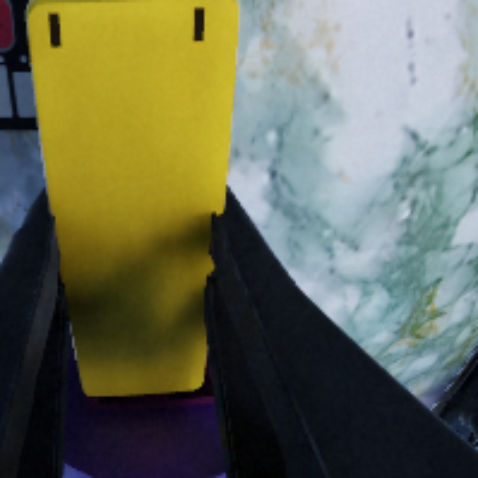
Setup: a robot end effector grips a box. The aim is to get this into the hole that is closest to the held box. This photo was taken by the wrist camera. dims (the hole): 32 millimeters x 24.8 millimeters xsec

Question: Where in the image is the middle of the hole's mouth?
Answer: (154, 363)
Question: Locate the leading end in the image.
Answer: (140, 361)
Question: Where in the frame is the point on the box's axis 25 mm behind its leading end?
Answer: (138, 308)
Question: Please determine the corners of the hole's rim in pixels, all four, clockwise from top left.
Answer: (94, 330), (207, 323), (221, 394), (94, 403)
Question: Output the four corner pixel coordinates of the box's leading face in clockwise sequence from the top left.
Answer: (84, 330), (190, 324), (202, 391), (84, 399)
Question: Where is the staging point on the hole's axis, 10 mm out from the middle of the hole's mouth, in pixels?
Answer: (154, 344)
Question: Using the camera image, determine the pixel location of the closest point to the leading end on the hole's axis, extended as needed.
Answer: (154, 351)
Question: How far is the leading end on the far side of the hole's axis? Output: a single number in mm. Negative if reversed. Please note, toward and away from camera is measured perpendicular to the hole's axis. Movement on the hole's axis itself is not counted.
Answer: -3.1
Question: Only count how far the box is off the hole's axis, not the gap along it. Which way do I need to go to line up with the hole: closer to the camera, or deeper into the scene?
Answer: Deeper into the scene.
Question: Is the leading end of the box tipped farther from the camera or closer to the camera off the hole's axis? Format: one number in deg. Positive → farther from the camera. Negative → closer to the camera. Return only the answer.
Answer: 1
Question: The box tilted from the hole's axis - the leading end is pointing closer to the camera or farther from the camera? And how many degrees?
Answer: 1° farther
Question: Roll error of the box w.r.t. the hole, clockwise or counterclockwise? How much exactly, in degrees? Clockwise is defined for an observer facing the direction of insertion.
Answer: 1° counterclockwise
